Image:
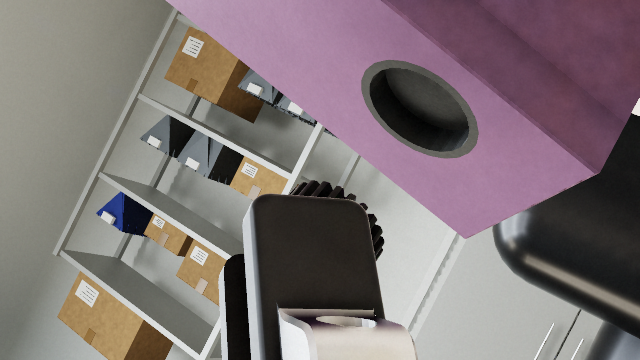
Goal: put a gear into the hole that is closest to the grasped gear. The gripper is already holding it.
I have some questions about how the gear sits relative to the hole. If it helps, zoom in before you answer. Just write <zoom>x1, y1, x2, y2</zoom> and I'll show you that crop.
<zoom>230, 0, 590, 360</zoom>
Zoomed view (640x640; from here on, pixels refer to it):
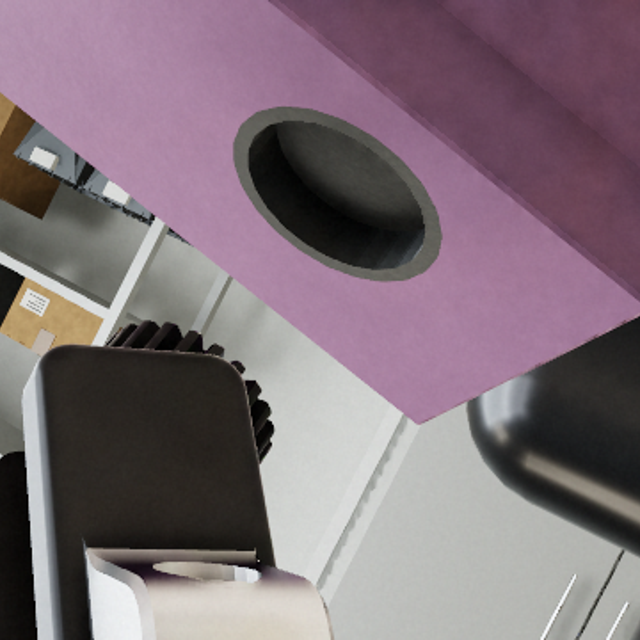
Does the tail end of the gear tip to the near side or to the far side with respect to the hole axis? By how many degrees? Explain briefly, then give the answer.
If it were straight, the gear would be seen about 67° from end-on
It's seen about 54° from end-on
Its tail end leans 67 - 54 = 13° to the near side, so its leading end points to the far side
Answer: near side, 13°
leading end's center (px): x=189, y=394
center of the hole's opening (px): x=333, y=198
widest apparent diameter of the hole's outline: 201 px
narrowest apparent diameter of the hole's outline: 113 px
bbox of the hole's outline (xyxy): [248, 121, 425, 269]
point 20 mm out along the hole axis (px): x=249, y=314
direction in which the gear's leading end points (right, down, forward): [0.50, -0.61, 0.62]
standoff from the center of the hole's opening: 32.6 mm
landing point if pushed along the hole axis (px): x=332, y=197
